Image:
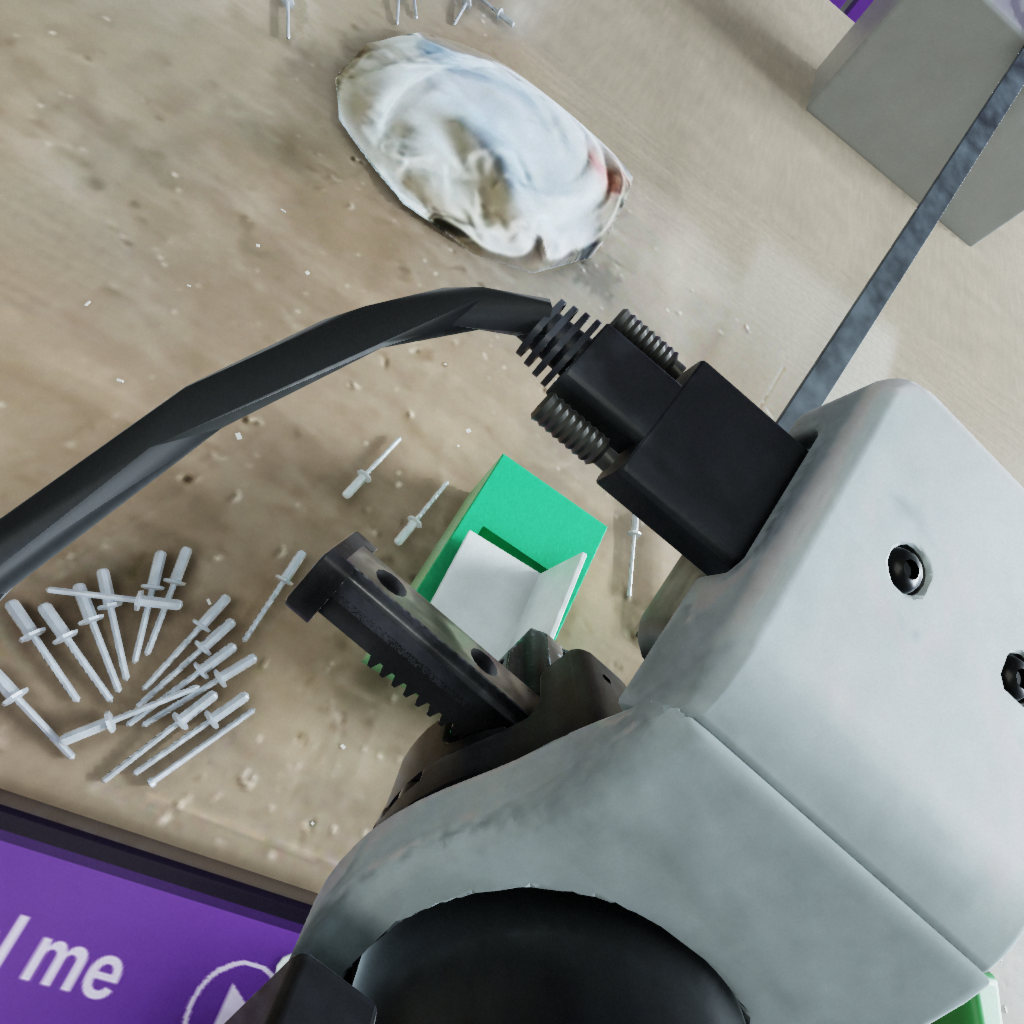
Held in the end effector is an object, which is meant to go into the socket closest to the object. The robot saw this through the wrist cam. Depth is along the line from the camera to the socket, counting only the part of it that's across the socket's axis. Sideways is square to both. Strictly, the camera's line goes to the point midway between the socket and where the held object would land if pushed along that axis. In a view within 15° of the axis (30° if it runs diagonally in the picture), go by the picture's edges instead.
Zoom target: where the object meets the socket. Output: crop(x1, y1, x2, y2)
crop(300, 520, 600, 820)
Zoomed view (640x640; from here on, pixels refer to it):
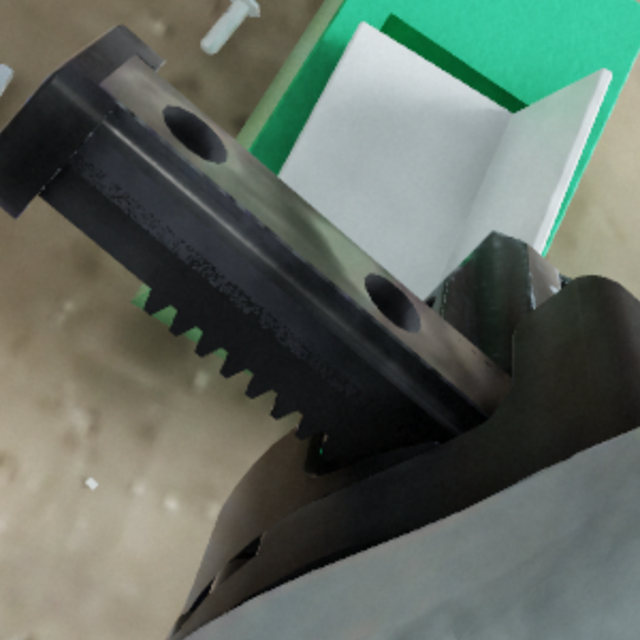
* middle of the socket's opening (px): (415, 160)
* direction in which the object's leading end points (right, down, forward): [-0.40, 0.32, 0.86]
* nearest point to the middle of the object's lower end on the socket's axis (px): (424, 155)
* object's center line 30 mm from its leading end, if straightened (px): (457, 135)
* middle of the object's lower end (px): (390, 174)
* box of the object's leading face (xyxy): [245, 23, 517, 336]
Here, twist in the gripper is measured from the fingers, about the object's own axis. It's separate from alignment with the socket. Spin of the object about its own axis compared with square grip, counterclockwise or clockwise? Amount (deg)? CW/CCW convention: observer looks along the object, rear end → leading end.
counterclockwise, 10 degrees
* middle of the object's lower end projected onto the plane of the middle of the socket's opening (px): (382, 179)
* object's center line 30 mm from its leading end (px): (461, 137)
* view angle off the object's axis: 23 degrees
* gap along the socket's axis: 4.2 mm
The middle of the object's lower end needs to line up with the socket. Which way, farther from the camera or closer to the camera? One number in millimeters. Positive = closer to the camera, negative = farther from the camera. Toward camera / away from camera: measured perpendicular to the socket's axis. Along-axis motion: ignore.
-7.2
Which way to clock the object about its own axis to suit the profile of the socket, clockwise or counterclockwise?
clockwise
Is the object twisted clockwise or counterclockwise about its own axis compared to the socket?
counterclockwise
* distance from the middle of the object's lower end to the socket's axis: 7.2 mm
